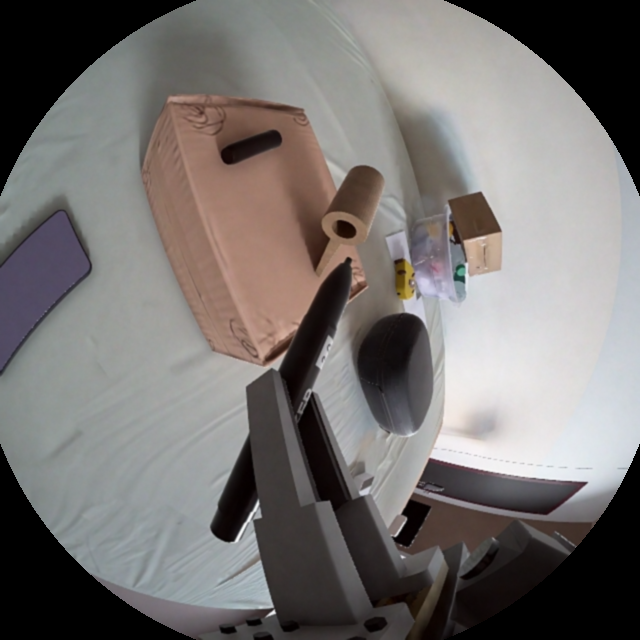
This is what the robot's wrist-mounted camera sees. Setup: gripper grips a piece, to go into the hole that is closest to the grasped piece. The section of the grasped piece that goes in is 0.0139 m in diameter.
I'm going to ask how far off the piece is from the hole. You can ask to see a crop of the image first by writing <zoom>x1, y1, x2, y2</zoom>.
<zoom>270, 160, 480, 370</zoom>
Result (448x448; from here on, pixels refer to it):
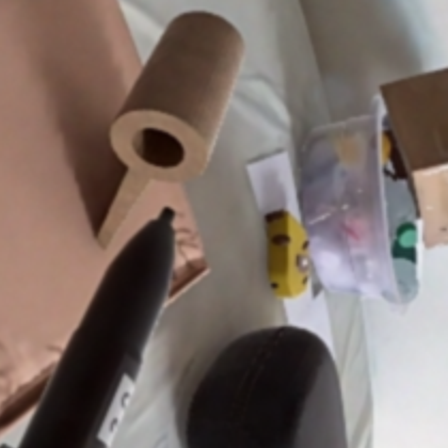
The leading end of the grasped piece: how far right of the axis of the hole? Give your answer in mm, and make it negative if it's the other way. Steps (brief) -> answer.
Leading end at [170, 207], hole at [157, 148]
Gap along the axis ≈ 23.1 mm
Pushed straight in, it lands at [196, 140]
Its miss has a component of 33.0 px right
Scale that way ≈ 3.86 px/mm
Offset = 33.0 / 3.86 = 8.5 mm
Answer: 8.5
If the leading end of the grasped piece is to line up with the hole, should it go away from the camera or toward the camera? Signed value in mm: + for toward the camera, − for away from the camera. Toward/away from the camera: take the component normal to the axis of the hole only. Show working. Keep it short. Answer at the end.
Leading end at [170, 207], hole at [157, 148]
Gap along the axis ≈ 23.1 mm
Pushed straight in, it lands at [196, 140]
Its miss has a component of 22.3 px toward the camera
Scale that way ≈ 2.55 px/mm
Offset = 22.3 / 2.55 = 8.7 mm
Answer: -8.7
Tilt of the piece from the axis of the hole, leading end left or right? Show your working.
Leading end at [170, 207]
50 mm back along its center line: [81, 405]
If it were straight, that would be at [90, 411]
The difference has a component of 10.8 px left
At about 5.32 px/mm, that's 10.8 / 5.32 = 2.0 mm
Its tail end leans asin(2.0 / 50) = 2° that way, so its leading end points right
Answer: right
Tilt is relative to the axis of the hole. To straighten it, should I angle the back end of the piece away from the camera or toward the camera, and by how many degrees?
Away from the camera, 3 degrees
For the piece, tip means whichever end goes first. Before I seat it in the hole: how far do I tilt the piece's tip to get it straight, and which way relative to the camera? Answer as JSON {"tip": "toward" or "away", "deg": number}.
{"tip": "toward", "deg": 3}
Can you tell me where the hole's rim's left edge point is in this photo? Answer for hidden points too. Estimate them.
[131, 138]
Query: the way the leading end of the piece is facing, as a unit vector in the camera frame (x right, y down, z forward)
[0.38, -0.85, 0.37]
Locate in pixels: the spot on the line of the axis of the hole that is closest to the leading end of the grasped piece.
[129, 213]
